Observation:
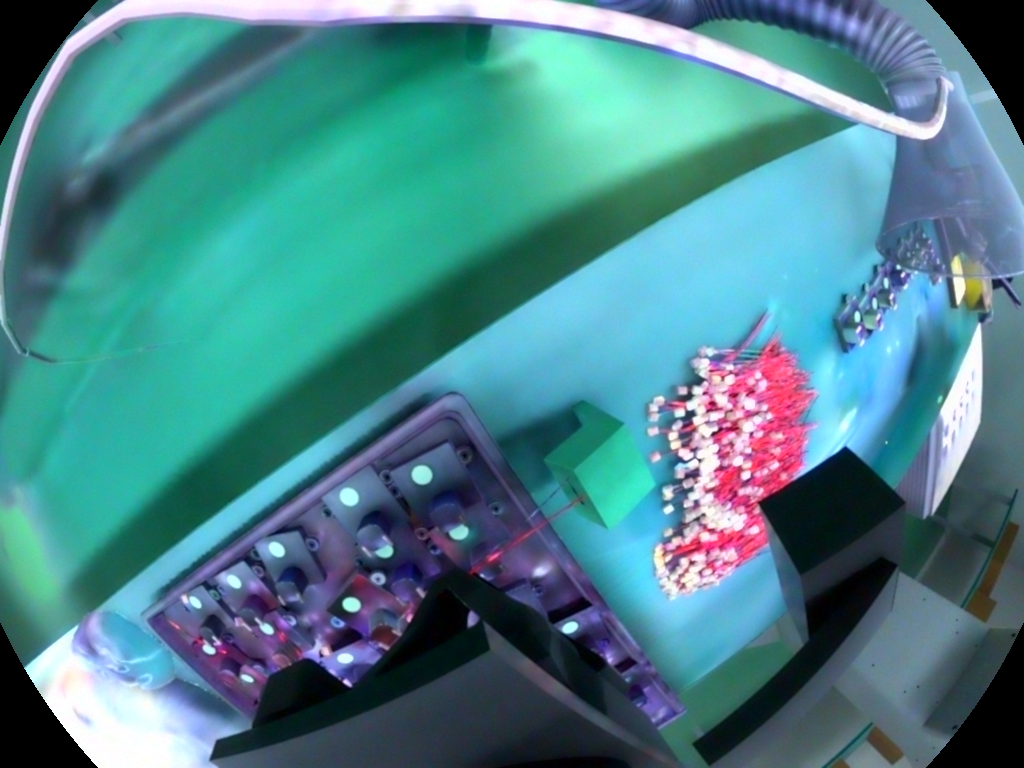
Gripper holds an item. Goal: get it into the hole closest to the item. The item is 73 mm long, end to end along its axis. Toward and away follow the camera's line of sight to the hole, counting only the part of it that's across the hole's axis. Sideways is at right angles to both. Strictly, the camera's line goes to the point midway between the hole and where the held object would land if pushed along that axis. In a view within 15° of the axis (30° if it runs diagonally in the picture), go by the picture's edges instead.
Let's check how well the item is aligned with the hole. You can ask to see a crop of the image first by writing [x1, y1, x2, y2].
[460, 430, 620, 590]
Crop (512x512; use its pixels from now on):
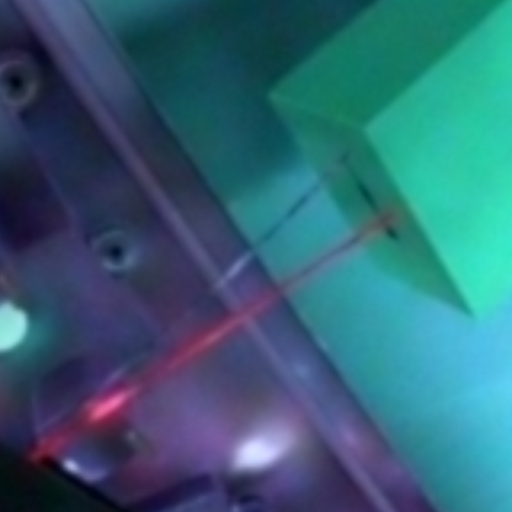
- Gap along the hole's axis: 0.7 mm
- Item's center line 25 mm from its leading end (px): (219, 307)
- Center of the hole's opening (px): (370, 201)
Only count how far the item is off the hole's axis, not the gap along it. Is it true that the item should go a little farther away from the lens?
Yes
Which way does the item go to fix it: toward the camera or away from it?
Away from the camera, 8.4 mm.
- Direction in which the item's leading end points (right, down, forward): [0.79, -0.59, 0.18]
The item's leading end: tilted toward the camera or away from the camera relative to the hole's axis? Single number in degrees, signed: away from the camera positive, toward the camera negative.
-9
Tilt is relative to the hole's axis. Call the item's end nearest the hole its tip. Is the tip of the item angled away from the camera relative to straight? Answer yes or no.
no
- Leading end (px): (373, 184)
